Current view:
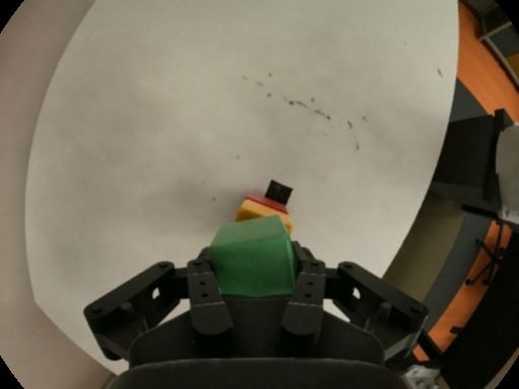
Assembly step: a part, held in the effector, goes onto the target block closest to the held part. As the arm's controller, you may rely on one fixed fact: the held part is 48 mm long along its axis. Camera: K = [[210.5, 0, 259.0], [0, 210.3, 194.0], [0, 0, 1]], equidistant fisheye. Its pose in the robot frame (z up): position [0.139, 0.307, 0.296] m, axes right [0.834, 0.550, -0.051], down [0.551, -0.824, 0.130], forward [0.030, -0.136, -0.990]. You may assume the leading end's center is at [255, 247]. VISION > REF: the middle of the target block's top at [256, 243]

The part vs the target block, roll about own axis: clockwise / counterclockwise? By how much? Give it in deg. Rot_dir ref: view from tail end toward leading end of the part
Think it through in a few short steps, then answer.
Across its leading end, its midline runs from [226, 252] to [284, 241]
Matched to the target block, that would run from [227, 237] to [282, 256]
So it's rolled about 32° counterclockwise
So: counterclockwise, 32 deg
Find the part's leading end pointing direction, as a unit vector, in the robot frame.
[-0.08, -0.03, -1.00]
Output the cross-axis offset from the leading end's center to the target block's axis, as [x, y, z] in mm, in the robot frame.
[0.3, 0.8, 0.0]
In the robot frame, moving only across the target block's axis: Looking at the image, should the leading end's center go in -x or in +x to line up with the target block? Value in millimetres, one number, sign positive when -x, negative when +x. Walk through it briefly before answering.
Move right ≈ 0.5 mm, along [0.92, 0.39, 0.00]
Move away from the camera ≈ -0.6 mm, along [0.39, -0.92, 0.00]
x: 0.5 × 0.92 + -0.6 × 0.39 = 0.2 mm
So: -0.2
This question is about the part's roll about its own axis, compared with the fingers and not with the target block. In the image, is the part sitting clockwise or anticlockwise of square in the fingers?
anticlockwise
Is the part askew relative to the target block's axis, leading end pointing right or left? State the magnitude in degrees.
left, 5 deg
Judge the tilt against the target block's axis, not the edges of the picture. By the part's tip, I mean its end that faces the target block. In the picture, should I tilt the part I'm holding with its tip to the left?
No
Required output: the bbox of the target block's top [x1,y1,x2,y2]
[221, 207, 293, 275]
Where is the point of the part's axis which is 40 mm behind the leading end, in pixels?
[255, 271]
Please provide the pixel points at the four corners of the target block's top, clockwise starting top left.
[239, 207], [293, 228], [271, 275], [221, 256]
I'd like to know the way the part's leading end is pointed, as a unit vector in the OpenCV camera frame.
[-0.03, -0.15, 0.99]
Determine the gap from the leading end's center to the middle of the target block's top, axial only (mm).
7.5 mm
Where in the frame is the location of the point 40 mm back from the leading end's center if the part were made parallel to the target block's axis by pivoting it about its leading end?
[250, 270]
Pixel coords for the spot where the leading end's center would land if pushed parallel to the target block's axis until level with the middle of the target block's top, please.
[255, 243]
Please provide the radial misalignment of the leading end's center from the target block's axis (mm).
0.8 mm
